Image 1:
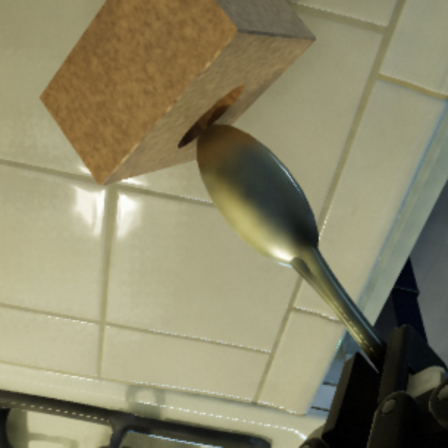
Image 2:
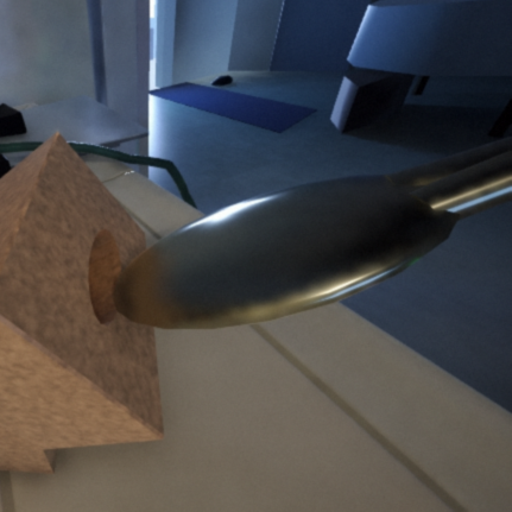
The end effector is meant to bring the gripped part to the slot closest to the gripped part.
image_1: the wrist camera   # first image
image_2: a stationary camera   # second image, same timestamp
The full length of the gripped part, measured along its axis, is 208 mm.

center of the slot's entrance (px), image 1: [210, 117]
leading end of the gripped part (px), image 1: [203, 129]
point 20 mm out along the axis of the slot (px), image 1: [244, 163]
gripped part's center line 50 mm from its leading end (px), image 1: [290, 241]
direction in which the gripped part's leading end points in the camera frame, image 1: [-0.62, -0.78, 0.10]
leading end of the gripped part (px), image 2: [112, 296]
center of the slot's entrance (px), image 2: [106, 270]
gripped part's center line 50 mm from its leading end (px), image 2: [365, 210]
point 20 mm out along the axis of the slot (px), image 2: [176, 238]
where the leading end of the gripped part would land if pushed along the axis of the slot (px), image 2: [111, 296]
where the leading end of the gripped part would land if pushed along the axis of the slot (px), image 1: [202, 129]

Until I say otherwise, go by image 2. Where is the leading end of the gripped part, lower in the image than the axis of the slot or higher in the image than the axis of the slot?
lower

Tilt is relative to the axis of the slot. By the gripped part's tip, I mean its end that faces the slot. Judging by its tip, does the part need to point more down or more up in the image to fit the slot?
down

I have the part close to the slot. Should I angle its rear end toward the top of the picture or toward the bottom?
Top

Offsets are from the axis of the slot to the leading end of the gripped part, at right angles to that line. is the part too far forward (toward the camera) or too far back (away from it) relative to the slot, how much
too far forward, 3.3 mm

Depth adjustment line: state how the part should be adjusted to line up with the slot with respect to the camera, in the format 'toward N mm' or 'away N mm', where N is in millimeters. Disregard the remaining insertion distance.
away 3.3 mm

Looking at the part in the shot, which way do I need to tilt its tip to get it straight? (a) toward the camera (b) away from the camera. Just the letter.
b

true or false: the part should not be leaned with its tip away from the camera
false
